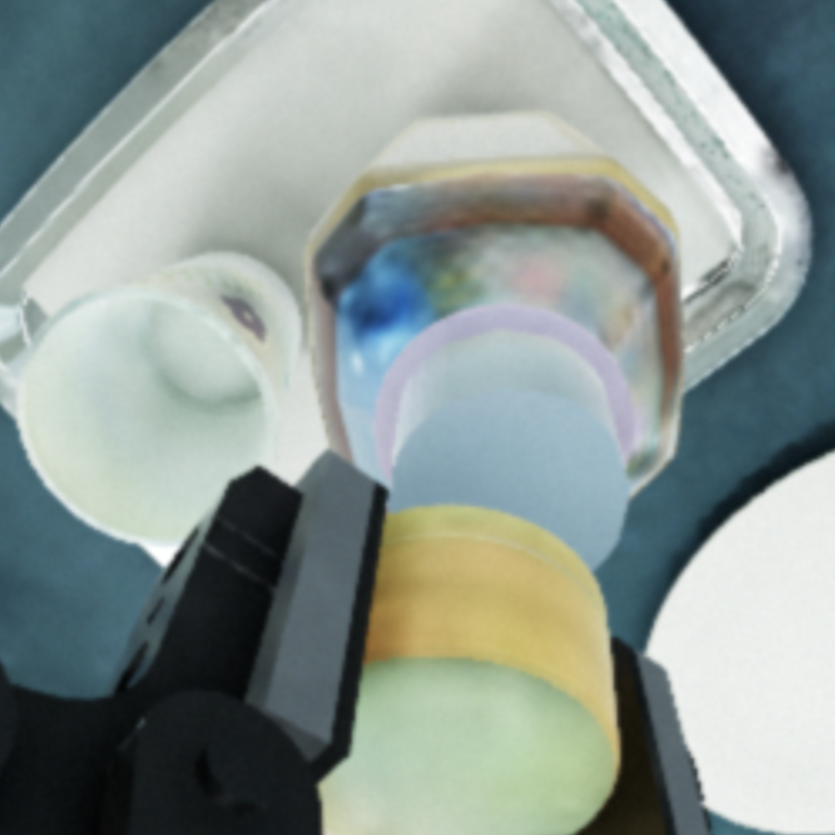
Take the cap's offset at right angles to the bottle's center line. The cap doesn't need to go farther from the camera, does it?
No, it doesn't.

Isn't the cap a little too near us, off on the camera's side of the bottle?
No

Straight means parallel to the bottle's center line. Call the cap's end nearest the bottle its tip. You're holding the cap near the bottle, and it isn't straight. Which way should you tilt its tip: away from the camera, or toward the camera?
away

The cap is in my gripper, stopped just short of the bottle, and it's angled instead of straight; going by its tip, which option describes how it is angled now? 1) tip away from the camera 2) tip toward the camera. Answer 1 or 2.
2

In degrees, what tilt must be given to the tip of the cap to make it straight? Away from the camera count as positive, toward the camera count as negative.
+6°

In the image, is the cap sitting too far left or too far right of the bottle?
Left

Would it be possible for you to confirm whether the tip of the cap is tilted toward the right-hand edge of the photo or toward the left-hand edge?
It is tilted toward the right-hand edge.
